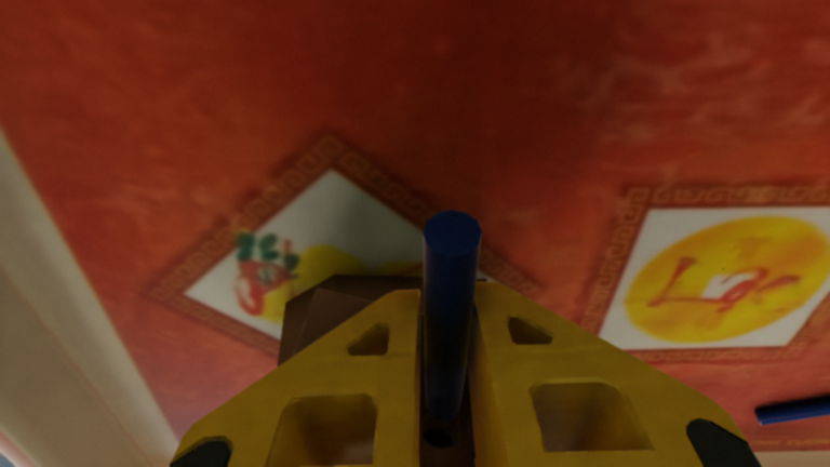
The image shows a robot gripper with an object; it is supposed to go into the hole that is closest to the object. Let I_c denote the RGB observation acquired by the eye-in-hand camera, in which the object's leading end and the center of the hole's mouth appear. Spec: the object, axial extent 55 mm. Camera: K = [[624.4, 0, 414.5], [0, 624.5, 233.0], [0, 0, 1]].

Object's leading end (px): (443, 404)
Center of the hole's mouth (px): (441, 426)
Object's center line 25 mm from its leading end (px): (446, 344)
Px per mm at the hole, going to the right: 5.3
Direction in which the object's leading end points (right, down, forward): [0.02, 0.59, 0.80]
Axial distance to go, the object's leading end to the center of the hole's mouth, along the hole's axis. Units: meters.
Hard to tell when looking along the axis: probably 0.000 to 0.011 m. A look from the side would help.
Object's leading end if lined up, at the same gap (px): (442, 423)
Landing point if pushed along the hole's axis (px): (442, 407)
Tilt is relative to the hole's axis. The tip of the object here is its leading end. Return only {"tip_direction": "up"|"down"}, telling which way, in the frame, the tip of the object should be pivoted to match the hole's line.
{"tip_direction": "up"}
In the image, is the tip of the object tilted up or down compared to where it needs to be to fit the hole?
down
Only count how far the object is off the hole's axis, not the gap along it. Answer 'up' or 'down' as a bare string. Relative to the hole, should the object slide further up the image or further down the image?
down
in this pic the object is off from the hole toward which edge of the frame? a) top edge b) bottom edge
a
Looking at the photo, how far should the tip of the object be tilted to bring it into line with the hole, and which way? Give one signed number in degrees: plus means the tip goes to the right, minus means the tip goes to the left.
-3°
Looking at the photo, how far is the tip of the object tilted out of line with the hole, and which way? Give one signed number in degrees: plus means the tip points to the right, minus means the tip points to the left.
3°
